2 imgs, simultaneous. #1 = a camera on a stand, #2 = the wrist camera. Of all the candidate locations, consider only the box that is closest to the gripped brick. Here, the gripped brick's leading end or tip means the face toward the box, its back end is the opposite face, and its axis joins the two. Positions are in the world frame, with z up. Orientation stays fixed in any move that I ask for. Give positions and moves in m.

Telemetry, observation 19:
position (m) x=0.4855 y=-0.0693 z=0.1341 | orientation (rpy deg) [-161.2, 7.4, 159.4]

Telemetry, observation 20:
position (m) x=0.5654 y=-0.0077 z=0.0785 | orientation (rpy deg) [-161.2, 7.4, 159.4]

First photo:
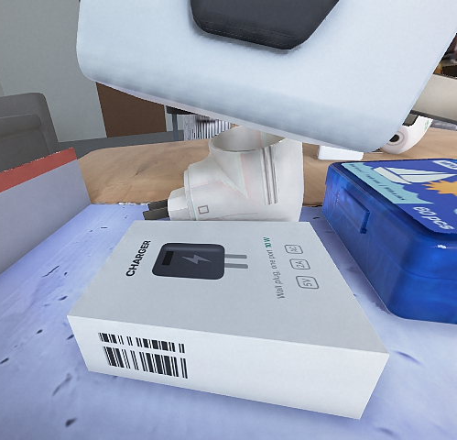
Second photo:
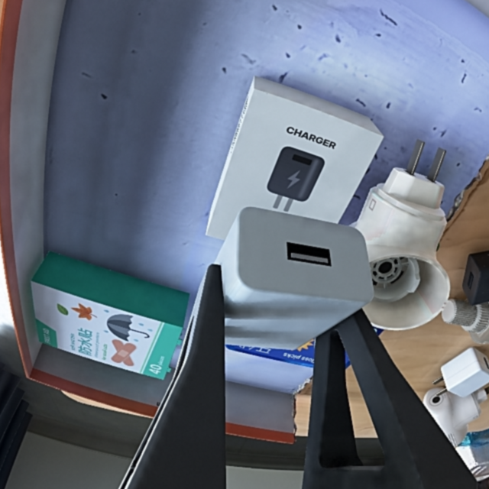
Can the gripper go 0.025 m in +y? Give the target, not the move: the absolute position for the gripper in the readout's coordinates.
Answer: x=0.5654 y=0.0173 z=0.0785
